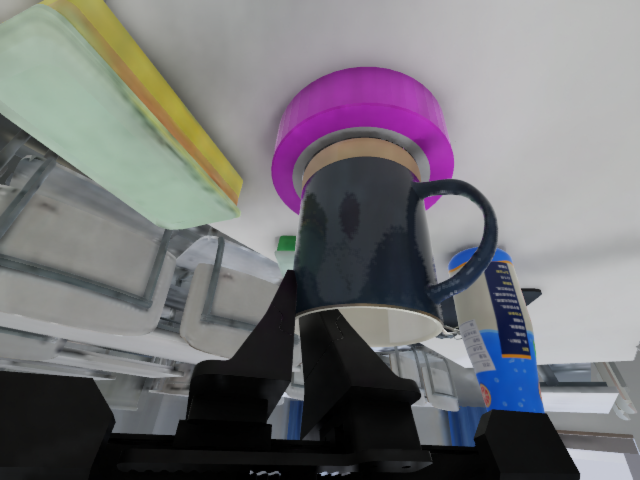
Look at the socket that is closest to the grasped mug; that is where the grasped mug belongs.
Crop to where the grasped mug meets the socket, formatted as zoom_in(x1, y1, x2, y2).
zoom_in(160, 30, 540, 410)
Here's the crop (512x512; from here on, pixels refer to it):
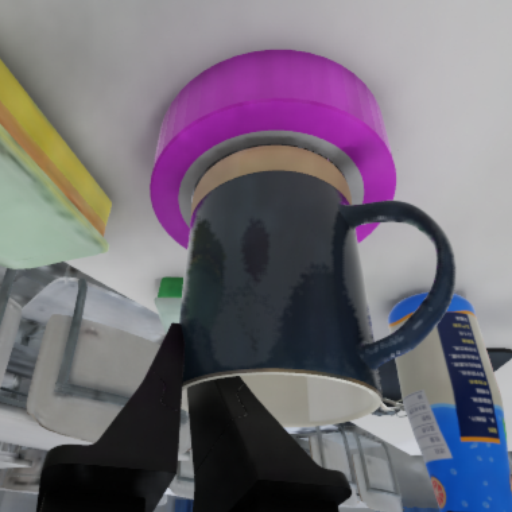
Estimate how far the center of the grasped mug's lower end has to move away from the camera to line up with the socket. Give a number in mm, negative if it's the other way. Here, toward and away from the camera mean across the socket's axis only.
9.0
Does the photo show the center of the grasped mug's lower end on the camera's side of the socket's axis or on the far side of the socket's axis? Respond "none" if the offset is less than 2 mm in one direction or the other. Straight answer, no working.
camera's side
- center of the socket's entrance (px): (268, 206)
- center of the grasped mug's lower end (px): (269, 201)
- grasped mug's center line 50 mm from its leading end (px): (271, 286)
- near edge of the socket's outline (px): (267, 143)
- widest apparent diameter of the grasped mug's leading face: 149 px
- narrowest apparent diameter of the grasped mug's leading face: 102 px
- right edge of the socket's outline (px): (348, 203)
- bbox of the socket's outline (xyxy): [191, 143, 349, 252]
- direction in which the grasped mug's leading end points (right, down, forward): [0.05, -0.86, 0.51]
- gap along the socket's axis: 5.0 mm
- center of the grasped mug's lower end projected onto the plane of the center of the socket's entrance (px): (269, 194)
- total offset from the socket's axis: 9.1 mm
